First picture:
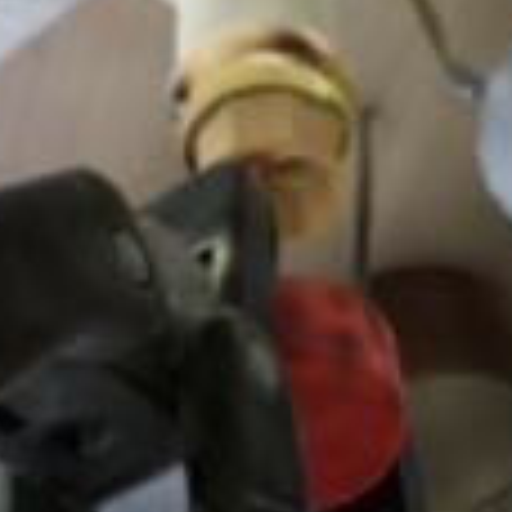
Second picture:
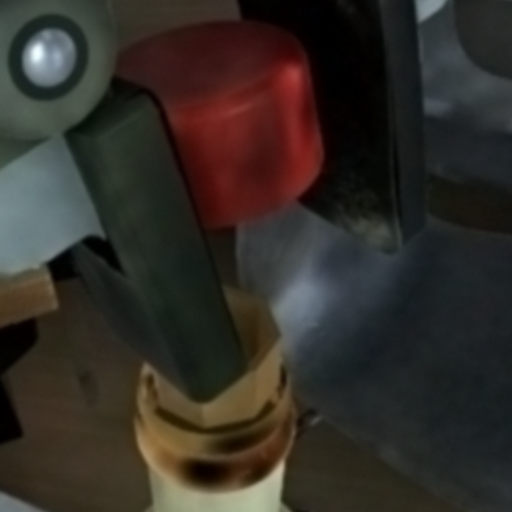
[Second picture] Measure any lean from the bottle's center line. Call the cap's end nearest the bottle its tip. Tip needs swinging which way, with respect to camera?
Toward the camera.

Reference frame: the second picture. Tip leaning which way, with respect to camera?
Away from the camera.

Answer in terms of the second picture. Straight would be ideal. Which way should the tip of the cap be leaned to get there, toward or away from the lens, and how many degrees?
Toward the lens, 2°

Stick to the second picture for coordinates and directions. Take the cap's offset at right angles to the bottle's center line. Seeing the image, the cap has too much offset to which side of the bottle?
The right

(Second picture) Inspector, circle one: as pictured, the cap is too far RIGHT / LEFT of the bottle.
Right

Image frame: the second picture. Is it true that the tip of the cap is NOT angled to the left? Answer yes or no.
yes

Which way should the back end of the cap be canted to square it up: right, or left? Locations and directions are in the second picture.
It should be canted right.
